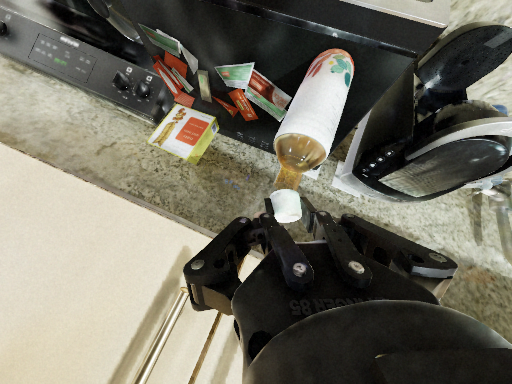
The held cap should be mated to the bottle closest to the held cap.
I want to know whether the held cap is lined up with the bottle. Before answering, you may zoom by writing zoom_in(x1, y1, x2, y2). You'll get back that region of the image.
zoom_in(230, 130, 330, 230)
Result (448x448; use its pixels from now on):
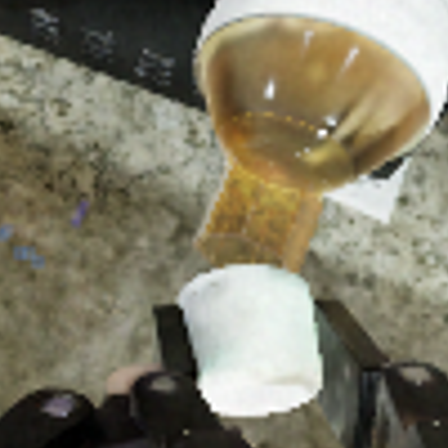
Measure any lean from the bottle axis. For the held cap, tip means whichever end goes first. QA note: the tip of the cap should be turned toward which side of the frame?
Right
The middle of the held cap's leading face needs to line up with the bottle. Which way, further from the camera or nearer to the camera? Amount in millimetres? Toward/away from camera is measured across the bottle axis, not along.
Hard to tell from this view: somewhere between 11.0 mm nearer and 1.0 mm further. A closer look or another angle would help.
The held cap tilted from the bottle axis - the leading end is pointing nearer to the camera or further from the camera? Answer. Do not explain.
further
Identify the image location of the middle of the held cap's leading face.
[242, 298]
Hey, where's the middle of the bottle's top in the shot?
[243, 260]
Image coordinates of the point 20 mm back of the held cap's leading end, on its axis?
[248, 374]
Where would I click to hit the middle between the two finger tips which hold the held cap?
[240, 338]
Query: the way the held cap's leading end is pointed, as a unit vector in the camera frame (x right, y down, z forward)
[0.02, -0.85, 0.52]
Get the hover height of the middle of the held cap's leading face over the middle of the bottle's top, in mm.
8.7 mm
